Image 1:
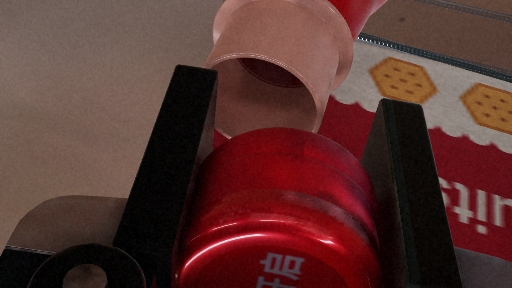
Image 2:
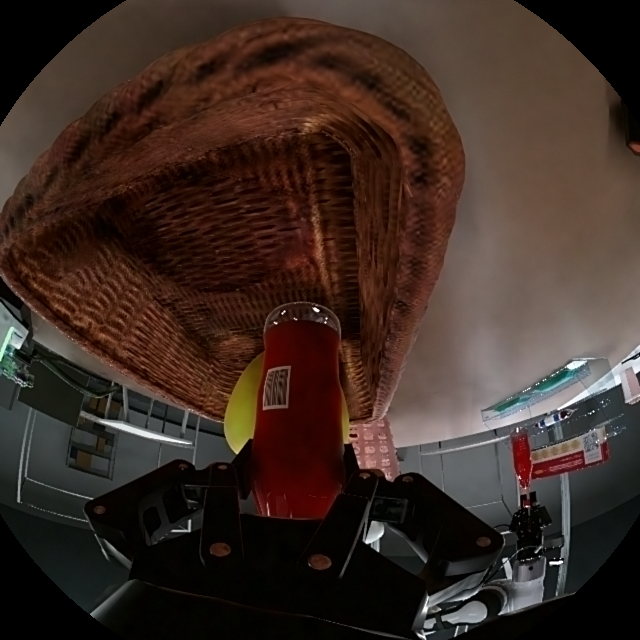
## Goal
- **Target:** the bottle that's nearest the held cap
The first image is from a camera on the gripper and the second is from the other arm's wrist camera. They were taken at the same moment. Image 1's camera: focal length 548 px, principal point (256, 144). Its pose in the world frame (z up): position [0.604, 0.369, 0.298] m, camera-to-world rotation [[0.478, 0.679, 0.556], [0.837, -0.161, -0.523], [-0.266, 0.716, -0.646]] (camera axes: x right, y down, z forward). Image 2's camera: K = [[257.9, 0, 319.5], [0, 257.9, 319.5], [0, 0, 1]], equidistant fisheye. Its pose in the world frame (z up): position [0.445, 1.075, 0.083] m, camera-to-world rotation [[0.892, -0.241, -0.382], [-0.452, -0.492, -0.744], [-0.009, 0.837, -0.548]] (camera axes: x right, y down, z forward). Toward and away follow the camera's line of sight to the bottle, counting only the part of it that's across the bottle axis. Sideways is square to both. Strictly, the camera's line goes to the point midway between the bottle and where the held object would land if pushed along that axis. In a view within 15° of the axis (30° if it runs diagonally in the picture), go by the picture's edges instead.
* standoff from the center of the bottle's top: 18.5 mm
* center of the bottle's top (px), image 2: (525, 493)
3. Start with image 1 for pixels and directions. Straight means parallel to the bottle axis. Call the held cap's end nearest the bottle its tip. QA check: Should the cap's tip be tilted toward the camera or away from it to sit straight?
The tip should be tilted 14.0° toward the camera.
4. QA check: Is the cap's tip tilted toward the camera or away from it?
The tip is tilted 14.0° away from the camera.
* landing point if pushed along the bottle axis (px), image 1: (307, 118)
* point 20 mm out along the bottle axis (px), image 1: (223, 194)
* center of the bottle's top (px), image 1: (257, 107)
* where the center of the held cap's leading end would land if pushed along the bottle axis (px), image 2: (527, 493)
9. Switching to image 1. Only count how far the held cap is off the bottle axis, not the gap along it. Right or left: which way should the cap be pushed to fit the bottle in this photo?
It should be pushed to the left.
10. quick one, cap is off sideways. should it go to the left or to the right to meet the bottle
to the left
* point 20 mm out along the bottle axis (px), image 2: (525, 500)
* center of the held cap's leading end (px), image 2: (528, 499)
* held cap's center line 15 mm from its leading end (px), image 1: (275, 275)
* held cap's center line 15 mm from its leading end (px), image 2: (528, 504)
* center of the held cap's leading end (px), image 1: (283, 201)
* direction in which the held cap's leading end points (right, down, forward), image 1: [0.11, -0.58, 0.81]
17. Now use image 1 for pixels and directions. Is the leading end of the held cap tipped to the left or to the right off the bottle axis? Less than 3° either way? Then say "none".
left
